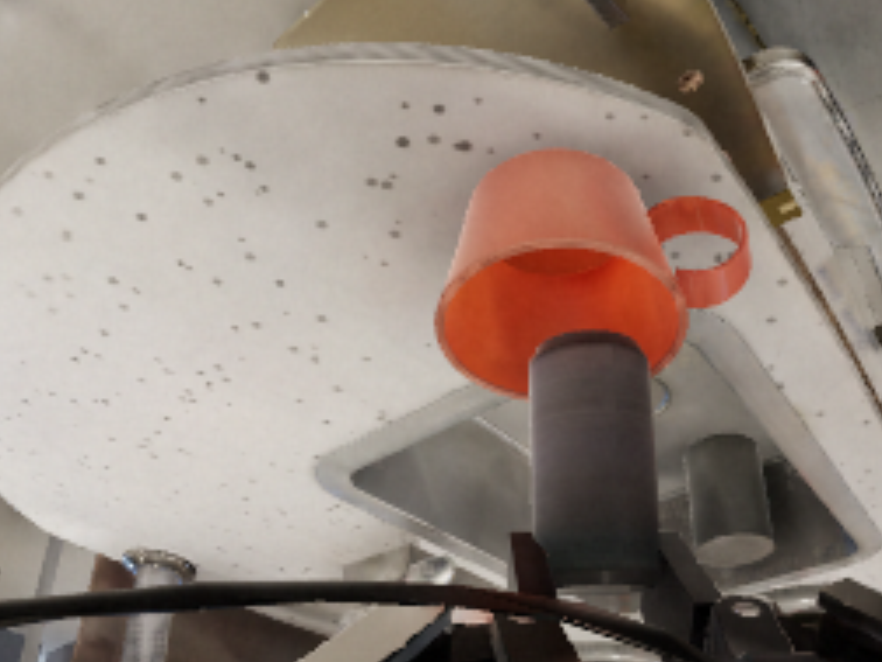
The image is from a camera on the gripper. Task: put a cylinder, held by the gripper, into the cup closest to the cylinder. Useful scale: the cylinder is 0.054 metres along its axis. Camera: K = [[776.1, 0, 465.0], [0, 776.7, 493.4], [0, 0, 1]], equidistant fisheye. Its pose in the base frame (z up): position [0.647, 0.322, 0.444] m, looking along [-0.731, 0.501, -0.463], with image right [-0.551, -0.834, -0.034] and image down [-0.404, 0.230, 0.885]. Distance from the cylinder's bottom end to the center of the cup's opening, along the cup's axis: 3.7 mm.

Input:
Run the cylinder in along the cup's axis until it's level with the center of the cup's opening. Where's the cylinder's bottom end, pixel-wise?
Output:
(586, 338)

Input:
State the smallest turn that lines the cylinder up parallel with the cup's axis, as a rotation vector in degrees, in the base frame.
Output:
[7, 14, 0]

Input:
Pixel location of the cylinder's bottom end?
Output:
(587, 351)

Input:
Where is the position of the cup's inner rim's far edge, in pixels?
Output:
(567, 399)

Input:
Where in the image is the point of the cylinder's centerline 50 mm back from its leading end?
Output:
(597, 571)

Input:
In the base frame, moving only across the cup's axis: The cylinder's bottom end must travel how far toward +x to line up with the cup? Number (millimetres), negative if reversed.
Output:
4.5

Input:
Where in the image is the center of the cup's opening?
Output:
(562, 333)

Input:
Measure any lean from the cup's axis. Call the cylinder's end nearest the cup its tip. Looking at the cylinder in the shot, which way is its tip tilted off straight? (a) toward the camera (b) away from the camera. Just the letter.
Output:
a

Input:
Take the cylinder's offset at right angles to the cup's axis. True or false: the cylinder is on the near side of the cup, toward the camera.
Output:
False

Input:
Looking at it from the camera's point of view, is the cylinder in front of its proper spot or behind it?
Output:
behind
